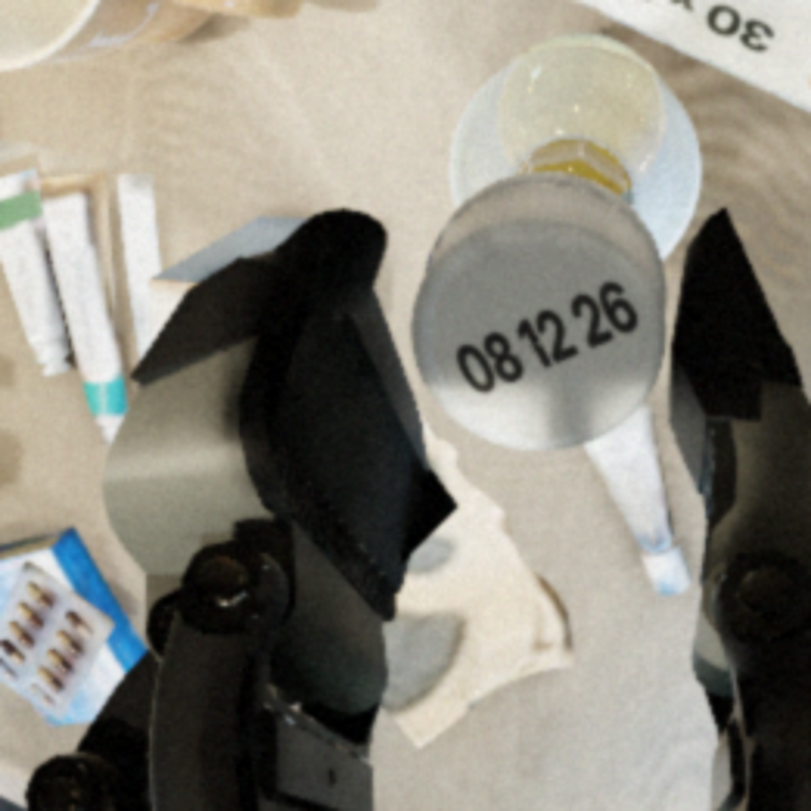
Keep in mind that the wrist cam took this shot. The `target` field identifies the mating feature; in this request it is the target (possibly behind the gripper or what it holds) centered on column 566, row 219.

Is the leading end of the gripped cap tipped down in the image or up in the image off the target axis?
up
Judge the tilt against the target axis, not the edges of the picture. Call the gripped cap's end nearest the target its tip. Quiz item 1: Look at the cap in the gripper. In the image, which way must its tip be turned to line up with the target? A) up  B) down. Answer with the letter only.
B
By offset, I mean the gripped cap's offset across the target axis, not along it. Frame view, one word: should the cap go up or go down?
down
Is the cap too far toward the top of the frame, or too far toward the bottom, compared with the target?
Too far toward the top
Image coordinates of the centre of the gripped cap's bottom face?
(546, 283)
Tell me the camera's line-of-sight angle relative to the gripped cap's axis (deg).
20°
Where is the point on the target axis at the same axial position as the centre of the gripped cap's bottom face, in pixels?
(556, 305)
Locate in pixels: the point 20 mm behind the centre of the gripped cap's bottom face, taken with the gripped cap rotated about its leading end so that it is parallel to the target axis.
(539, 328)
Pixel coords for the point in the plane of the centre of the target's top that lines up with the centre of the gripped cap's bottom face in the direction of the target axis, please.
(559, 203)
